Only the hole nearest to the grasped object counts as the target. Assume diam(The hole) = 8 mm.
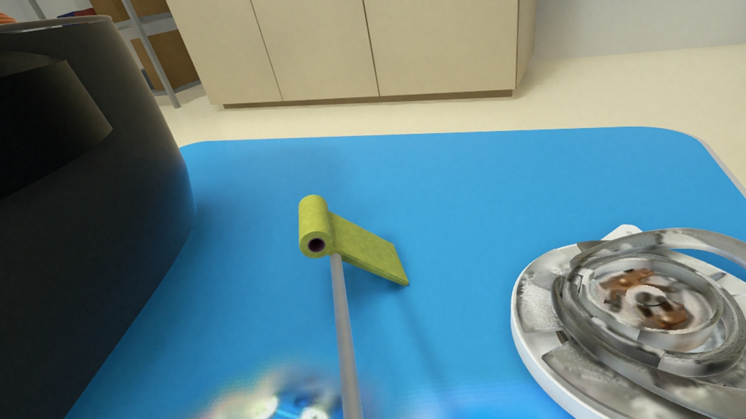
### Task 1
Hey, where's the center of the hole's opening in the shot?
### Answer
(316, 245)
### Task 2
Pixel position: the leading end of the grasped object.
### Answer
(335, 257)
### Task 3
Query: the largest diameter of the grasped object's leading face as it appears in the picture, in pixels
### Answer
11 px
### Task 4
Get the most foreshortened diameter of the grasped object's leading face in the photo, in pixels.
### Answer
10 px
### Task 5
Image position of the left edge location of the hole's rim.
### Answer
(308, 246)
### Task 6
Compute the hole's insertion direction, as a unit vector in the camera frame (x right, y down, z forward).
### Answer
[-0.19, -0.50, 0.85]
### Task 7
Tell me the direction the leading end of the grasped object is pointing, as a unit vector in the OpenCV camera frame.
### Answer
[-0.16, -0.42, 0.89]
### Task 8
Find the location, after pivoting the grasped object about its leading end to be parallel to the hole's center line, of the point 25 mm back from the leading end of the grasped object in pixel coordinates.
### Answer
(340, 289)
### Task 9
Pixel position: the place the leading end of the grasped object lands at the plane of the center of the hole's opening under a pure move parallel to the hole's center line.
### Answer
(335, 255)
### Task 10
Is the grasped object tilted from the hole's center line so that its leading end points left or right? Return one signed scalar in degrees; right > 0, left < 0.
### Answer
1.4
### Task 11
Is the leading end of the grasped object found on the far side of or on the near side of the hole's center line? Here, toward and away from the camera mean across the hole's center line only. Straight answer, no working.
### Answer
Far side
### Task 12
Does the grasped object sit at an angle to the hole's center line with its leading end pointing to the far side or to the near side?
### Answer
Far side
